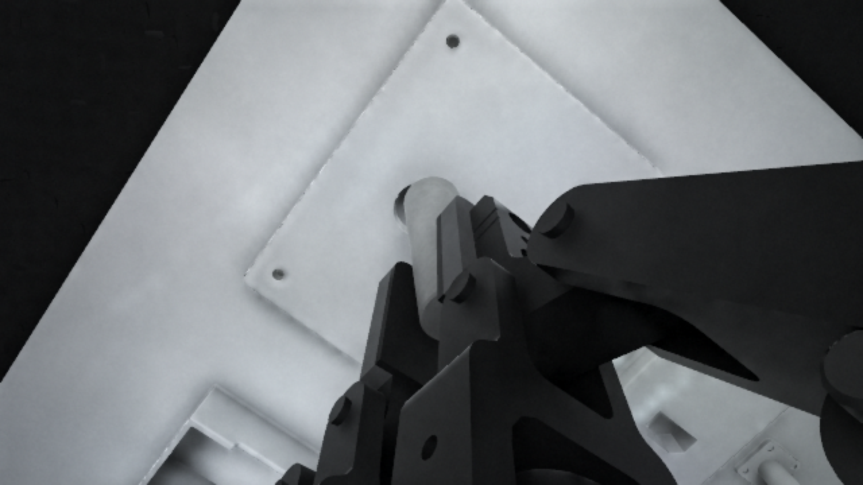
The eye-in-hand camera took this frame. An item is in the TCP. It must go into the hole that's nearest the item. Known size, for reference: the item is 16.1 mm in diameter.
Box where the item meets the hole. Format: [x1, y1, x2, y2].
[350, 110, 510, 270]
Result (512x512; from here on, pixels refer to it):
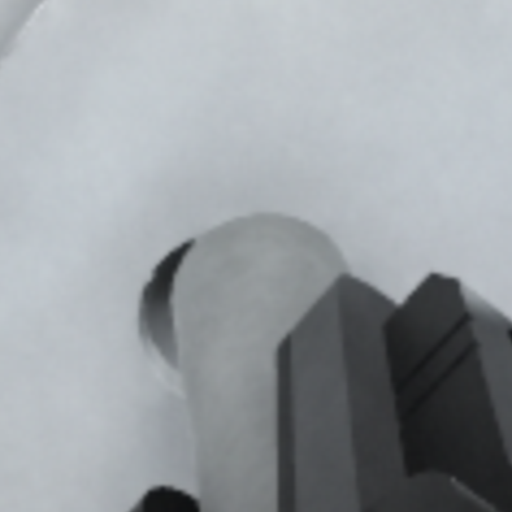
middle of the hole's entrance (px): [227, 322]
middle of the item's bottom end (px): [261, 292]
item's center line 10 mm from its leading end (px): [274, 349]
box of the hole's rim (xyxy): [139, 234, 315, 407]
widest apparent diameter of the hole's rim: 176 px
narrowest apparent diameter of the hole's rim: 172 px
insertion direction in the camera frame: [0.01, -0.26, 0.96]
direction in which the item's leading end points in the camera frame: [-0.11, -0.55, 0.83]
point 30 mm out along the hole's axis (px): [215, 398]

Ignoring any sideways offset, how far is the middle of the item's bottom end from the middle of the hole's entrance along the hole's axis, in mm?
Can't tell exactly from nearly end-on: about 2 to 19 mm. A side view would settle it.
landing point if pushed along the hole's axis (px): [262, 268]

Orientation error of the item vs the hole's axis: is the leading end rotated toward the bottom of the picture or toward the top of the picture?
up

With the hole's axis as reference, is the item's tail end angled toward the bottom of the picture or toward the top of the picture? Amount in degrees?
18° down

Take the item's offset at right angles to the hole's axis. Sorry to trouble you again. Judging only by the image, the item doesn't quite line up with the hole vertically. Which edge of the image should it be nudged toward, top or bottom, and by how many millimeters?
Bottom, 5.3 mm
